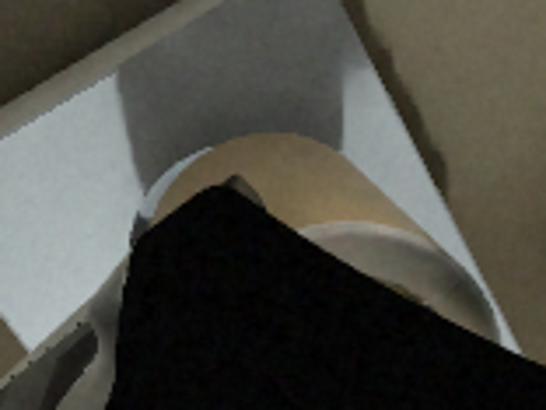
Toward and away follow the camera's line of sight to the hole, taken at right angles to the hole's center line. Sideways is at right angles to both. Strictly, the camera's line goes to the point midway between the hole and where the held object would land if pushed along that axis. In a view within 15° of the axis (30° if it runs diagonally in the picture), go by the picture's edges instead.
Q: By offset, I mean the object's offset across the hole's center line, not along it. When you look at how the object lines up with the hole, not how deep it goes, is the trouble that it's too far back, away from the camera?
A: No
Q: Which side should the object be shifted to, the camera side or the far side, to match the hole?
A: The far side, 5.6 mm.
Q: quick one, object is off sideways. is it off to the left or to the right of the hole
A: to the right
